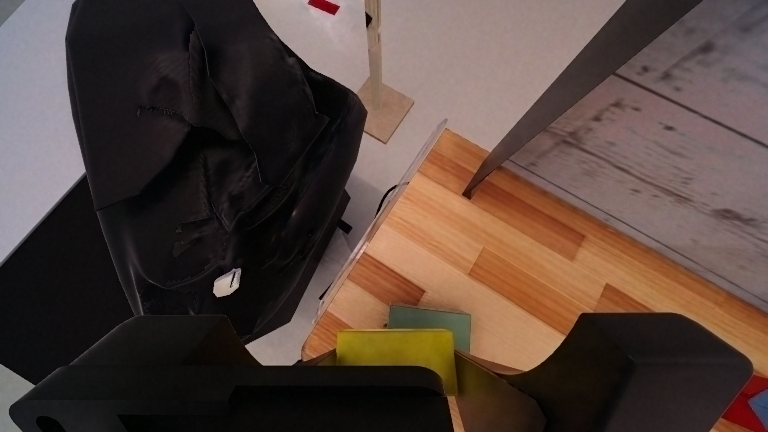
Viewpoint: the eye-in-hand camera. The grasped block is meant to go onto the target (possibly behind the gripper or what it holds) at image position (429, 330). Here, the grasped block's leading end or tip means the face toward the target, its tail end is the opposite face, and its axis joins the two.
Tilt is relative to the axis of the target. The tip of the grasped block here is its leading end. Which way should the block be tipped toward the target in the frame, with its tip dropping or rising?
rising
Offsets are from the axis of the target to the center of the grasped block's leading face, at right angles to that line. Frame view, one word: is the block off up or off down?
down
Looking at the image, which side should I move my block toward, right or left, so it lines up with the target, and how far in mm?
Right, 26.5 mm
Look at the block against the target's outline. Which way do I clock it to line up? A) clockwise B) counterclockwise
A
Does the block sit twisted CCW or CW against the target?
It sits twisted 7° CCW.
